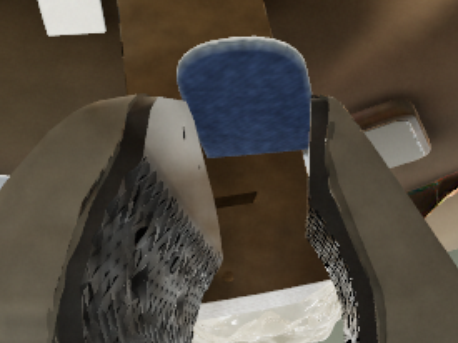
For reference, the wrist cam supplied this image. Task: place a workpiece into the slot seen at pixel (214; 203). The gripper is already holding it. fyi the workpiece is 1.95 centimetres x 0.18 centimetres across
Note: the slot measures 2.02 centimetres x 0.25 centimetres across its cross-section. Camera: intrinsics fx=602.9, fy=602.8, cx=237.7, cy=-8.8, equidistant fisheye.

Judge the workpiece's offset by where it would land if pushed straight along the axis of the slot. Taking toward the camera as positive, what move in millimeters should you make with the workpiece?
3.2 mm
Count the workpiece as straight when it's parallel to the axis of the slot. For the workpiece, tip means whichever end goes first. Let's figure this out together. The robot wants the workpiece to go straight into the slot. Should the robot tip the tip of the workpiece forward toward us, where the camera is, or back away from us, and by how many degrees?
Forward toward us, 3 degrees.
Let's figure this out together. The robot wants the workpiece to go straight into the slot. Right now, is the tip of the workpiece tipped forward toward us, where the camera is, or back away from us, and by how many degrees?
Back away from us, 3 degrees.
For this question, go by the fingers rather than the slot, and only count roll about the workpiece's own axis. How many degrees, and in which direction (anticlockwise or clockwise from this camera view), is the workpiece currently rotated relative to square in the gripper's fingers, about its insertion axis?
2°, anticlockwise
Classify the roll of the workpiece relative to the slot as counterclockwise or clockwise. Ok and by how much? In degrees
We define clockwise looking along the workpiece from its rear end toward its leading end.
Clockwise, 9 degrees
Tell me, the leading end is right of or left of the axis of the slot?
Right
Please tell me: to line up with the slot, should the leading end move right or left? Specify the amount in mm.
Left, 6.0 mm
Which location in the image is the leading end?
x=261, y=149
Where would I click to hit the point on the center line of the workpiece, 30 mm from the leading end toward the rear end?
x=239, y=69
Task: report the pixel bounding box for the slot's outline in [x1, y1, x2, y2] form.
[167, 191, 259, 215]
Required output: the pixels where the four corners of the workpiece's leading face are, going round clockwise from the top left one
x=207, y=149, x=315, y=139, x=316, y=149, x=207, y=158
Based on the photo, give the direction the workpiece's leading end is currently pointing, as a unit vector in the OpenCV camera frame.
[0.13, 0.59, 0.80]
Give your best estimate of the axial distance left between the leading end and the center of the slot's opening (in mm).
29.7 mm
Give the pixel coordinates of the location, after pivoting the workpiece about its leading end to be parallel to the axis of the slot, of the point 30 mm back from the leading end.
x=289, y=68
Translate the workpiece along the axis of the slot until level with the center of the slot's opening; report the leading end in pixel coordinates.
x=244, y=197
